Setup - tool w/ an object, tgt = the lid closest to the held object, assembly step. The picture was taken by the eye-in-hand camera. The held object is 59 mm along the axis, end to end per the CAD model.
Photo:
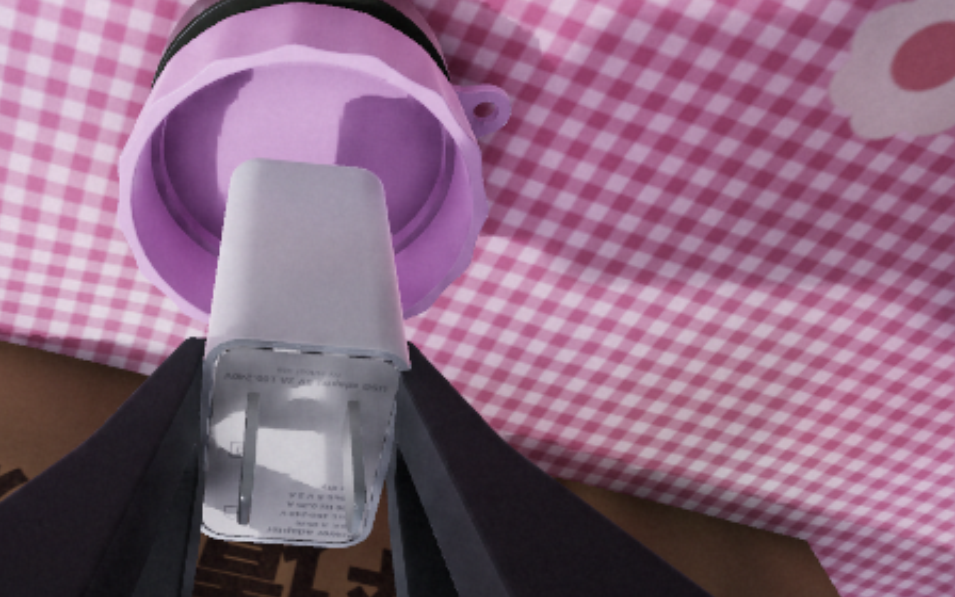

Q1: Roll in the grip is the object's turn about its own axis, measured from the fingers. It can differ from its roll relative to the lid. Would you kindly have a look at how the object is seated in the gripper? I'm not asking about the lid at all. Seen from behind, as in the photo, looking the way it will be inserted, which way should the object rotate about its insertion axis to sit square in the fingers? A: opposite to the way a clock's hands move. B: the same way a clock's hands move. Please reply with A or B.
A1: A
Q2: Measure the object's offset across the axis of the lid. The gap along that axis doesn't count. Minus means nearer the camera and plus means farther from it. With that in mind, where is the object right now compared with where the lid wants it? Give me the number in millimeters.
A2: +3 mm
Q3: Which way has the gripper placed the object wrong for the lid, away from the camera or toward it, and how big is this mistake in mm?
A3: Away from the camera, 3 mm.
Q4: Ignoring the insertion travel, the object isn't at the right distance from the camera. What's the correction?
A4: Bring it closer to the camera.
